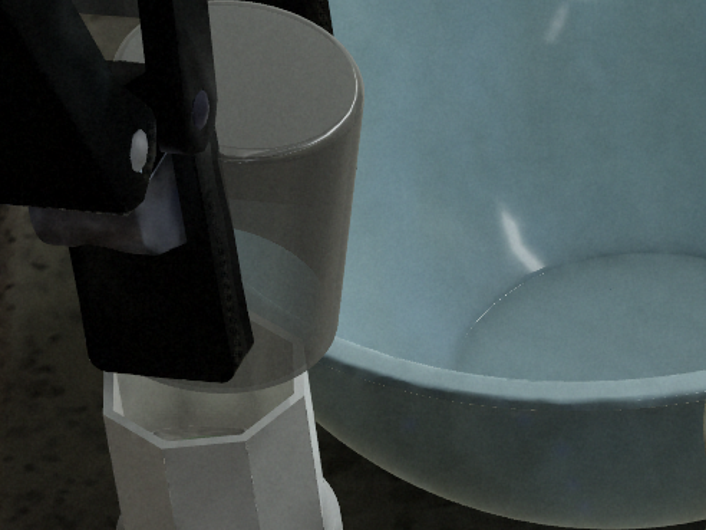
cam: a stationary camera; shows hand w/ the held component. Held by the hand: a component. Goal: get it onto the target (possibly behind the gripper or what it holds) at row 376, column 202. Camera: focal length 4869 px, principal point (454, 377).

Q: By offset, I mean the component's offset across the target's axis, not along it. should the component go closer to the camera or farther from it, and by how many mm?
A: closer to the camera, 1.0 mm
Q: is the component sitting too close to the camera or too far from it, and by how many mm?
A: too far from the camera, 1.0 mm
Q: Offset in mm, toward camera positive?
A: -1.0 mm
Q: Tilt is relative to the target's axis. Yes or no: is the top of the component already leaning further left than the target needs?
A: no
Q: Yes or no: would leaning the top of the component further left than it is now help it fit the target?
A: yes
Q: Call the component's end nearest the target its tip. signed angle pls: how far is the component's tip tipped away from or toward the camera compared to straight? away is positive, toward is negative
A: +2°
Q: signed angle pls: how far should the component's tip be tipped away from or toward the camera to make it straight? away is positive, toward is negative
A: -2°
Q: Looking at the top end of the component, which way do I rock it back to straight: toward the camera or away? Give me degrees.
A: Away from the camera, 2°
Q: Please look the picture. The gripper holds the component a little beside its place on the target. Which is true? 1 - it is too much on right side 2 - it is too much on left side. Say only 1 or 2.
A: 1
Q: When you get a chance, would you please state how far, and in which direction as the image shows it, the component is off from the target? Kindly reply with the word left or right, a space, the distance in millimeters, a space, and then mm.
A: right 2.5 mm
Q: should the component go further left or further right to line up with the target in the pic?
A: further left
